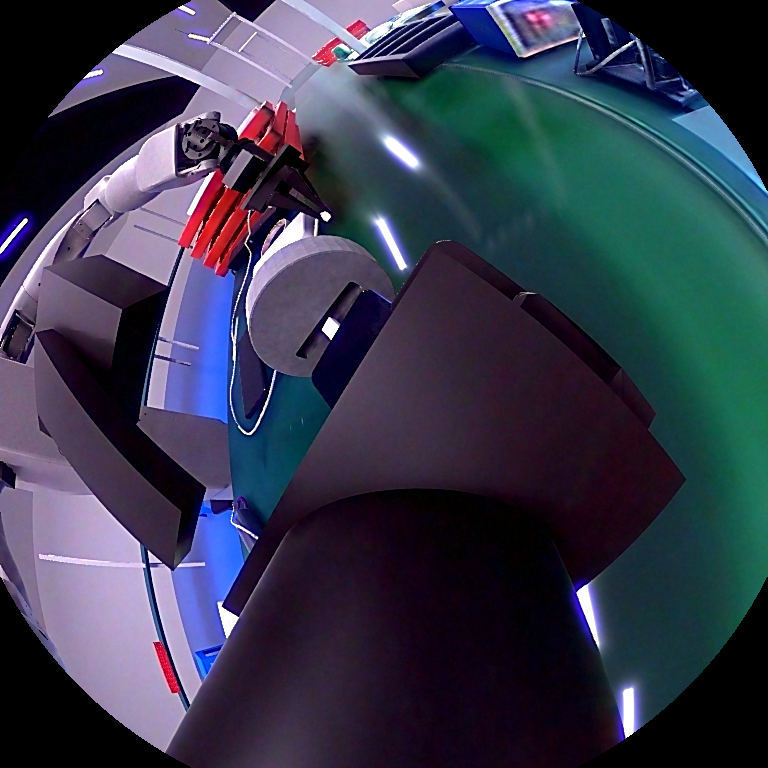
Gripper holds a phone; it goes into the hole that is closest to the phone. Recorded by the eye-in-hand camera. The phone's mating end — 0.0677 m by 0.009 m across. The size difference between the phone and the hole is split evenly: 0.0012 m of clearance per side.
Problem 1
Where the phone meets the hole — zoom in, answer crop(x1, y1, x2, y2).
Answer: crop(270, 250, 440, 420)
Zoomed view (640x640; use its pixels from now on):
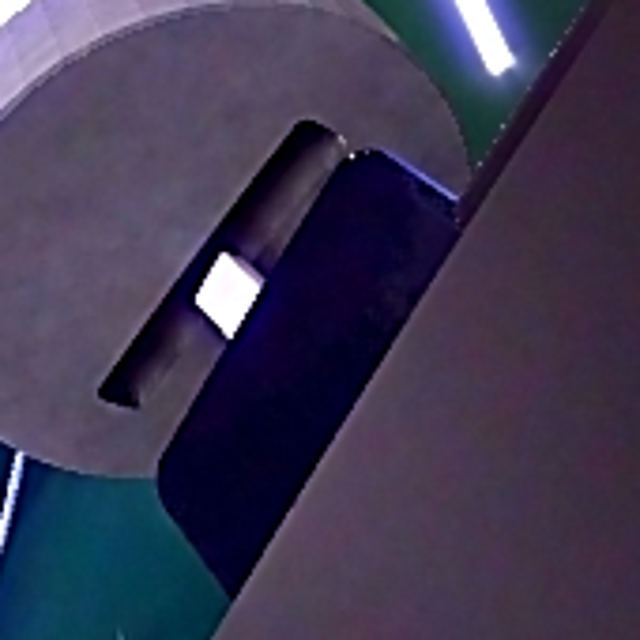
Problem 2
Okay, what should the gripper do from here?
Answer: Tilt the phone's back end 11° left and 3° to the far side, pivoting on its leading end. Then guide it straight in.
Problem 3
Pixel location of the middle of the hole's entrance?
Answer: (213, 272)
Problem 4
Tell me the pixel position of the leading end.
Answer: (218, 278)
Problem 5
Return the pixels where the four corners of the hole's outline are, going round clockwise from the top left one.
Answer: (303, 114), (349, 140), (139, 411), (92, 397)
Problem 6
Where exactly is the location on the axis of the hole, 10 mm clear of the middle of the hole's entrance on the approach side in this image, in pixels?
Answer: (229, 304)
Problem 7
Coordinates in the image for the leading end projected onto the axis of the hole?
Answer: (217, 280)
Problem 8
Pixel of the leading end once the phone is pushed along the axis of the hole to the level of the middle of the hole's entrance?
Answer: (214, 271)
